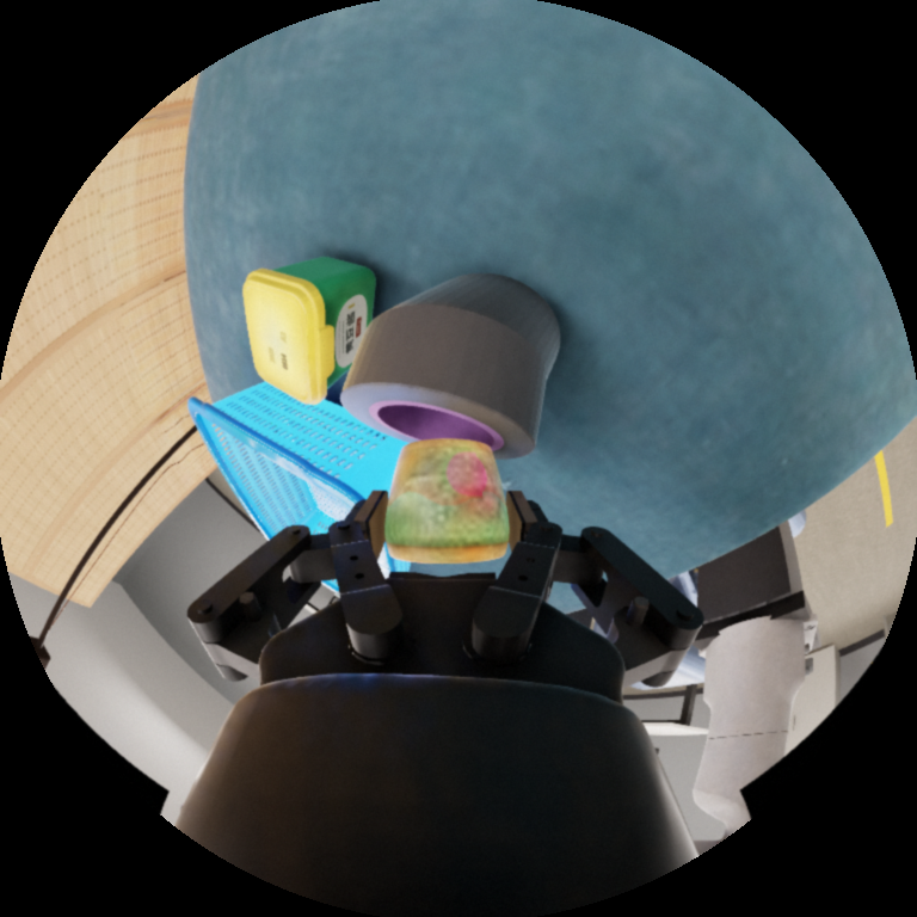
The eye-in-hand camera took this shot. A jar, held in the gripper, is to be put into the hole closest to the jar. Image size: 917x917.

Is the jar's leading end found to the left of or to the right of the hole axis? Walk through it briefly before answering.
Leading end at (446, 448), hole at (435, 429)
Gap along the axis ≈ 7.4 mm
Pushed straight in, it lands at (449, 434)
Its miss has a component of 15.1 px to the right
Scale that way ≈ 2.0 px/mm
Offset = 15.1 / 2.0 = 7.6 mm
So: right
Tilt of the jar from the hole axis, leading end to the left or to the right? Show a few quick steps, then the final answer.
Leading end at (446, 448)
50 mm back along its center line: (447, 549)
If it were straight, that would be at (421, 547)
The difference has a component of 25.3 px to the right
At about 2.07 px/mm, that's 25.3 / 2.07 = 12.2 mm
Its rear end leans asin(12.2 / 50) = 14° that way, so its leading end points to the left
So: left
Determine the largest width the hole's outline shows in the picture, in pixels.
121 px
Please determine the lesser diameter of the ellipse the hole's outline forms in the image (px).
33 px
